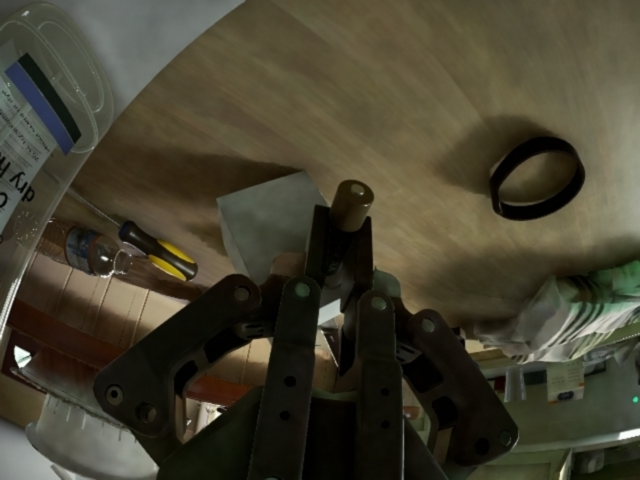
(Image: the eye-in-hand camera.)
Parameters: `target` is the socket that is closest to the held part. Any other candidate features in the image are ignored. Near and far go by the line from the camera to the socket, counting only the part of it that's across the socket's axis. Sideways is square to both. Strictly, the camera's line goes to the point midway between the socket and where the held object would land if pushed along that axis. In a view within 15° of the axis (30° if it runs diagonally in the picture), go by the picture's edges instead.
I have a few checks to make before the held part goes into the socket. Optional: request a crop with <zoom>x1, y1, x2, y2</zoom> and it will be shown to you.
<zoom>260, 180, 390, 310</zoom>
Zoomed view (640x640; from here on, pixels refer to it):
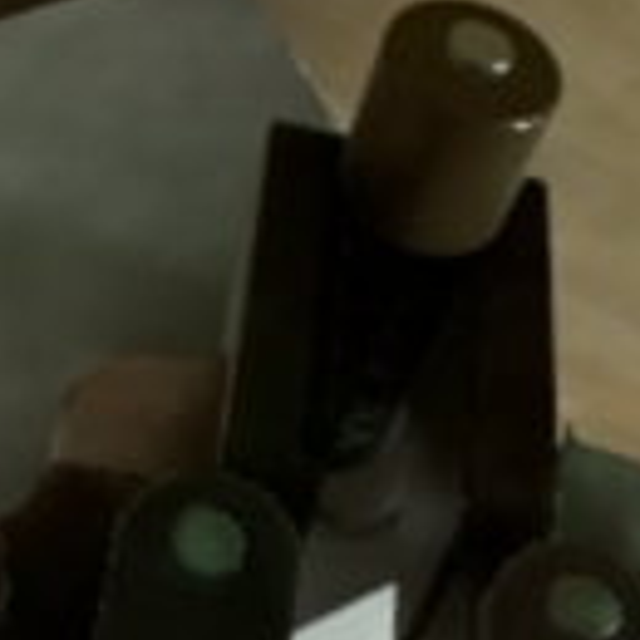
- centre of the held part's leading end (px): [324, 417]
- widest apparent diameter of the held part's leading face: 143 px
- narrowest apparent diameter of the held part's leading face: 114 px

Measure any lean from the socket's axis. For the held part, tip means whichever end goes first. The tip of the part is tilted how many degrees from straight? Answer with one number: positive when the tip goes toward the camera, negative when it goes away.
+9°
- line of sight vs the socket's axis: 26°
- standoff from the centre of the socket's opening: 1.5 mm
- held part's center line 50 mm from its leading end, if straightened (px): [469, 124]
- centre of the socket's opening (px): [340, 451]
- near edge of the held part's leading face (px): [296, 469]
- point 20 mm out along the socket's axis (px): [389, 362]
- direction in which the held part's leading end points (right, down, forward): [-0.22, 0.61, 0.76]
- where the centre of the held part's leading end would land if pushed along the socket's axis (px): [321, 423]
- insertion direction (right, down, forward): [-0.19, 0.48, 0.85]
